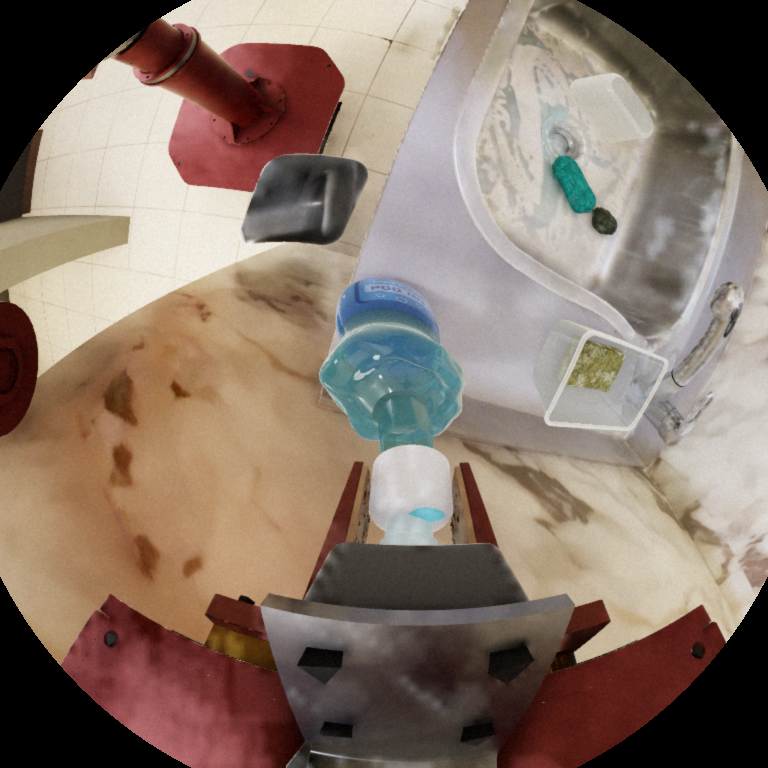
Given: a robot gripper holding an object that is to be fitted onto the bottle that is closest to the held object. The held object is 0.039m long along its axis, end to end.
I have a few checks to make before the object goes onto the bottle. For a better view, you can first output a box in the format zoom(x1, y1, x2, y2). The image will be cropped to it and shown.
zoom(330, 380, 500, 550)
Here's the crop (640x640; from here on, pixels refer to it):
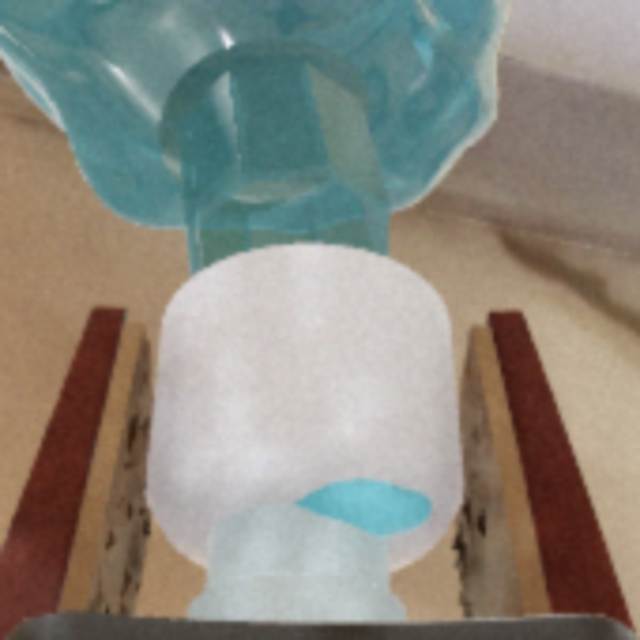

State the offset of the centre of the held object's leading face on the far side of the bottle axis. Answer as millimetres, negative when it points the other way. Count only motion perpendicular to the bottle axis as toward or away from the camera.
-0.5

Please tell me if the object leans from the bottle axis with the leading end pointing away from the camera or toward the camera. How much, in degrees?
3° toward

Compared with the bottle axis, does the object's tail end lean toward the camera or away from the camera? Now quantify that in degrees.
3° away

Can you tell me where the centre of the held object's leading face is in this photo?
(305, 339)

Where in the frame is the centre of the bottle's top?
(289, 246)

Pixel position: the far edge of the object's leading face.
(319, 418)

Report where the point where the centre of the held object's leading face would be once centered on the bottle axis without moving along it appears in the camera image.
(305, 342)
